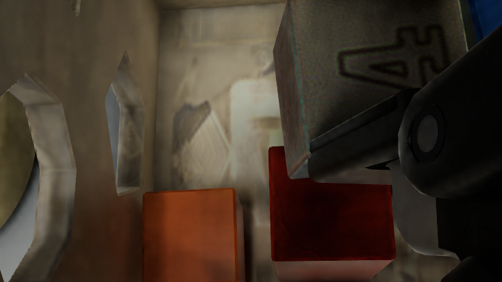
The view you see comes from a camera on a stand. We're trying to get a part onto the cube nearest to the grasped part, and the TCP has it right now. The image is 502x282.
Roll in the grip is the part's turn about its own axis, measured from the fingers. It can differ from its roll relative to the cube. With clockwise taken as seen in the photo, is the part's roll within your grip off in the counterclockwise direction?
Yes
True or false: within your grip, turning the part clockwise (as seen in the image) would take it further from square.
False
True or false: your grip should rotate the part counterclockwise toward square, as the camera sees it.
False
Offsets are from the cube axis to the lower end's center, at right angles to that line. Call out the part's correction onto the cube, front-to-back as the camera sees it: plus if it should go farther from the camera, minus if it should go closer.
-16.6 mm
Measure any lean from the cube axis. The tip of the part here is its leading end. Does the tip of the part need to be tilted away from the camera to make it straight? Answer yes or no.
no
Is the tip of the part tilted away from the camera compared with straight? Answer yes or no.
yes
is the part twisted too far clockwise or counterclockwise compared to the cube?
counterclockwise
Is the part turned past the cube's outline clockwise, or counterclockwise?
counterclockwise
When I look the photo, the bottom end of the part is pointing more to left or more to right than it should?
left
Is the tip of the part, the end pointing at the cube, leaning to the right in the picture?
No
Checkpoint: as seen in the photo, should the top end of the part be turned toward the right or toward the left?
left
